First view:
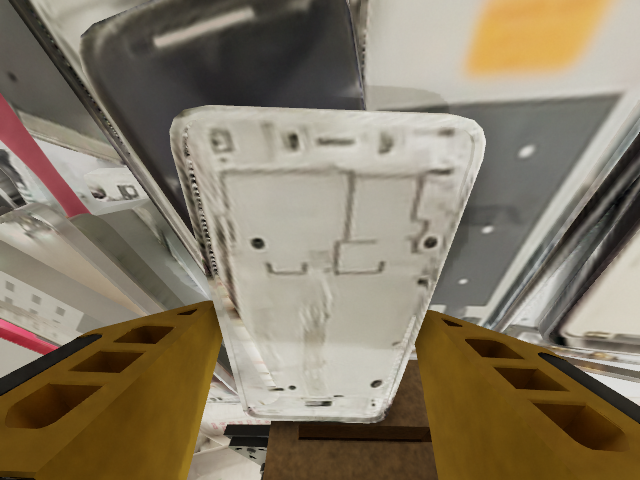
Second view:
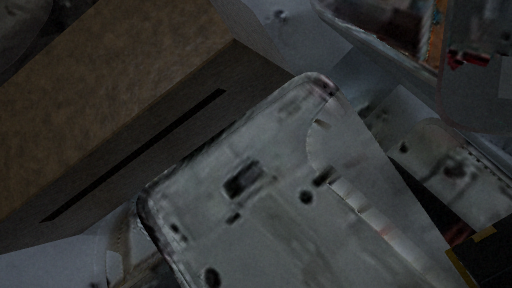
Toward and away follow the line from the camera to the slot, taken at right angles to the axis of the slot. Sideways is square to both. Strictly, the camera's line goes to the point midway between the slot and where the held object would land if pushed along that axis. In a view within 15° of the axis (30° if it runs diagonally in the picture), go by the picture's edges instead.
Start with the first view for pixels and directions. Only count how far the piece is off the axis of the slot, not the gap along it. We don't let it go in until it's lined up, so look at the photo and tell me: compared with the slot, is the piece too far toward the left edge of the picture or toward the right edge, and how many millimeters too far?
Toward the left edge, 27.4 mm

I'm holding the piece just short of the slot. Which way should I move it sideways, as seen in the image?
Right.

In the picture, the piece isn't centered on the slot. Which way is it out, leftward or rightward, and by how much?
Leftward, 27.4 mm

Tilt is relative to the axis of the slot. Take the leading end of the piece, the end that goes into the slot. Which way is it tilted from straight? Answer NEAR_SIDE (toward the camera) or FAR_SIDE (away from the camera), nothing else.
NEAR_SIDE

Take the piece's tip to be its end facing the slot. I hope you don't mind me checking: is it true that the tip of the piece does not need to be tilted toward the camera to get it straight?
Yes

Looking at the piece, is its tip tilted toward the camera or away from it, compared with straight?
toward

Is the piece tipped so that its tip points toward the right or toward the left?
Its tip points toward the right.

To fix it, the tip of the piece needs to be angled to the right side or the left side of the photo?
It needs to be angled to the left side.
